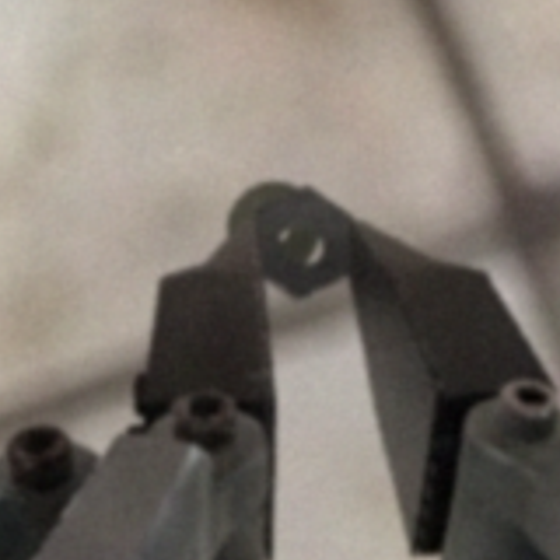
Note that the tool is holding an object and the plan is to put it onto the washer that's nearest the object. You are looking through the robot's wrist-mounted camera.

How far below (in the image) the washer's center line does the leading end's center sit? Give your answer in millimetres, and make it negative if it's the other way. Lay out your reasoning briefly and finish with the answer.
Leading end at (299, 247), washer at (272, 227)
Gap along the axis ≈ 6.9 mm
Pushed straight on, it lands at (305, 252)
Its miss has a component of 25.5 px toward the bottom of the picture
Scale that way ≈ 5.97 px/mm
Offset = 25.5 / 5.97 = 4.3 mm
=> 4.3
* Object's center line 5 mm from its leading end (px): (302, 243)
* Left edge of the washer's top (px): (226, 228)
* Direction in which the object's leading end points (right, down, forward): [0.01, 0.05, 1.00]
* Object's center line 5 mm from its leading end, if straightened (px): (295, 244)
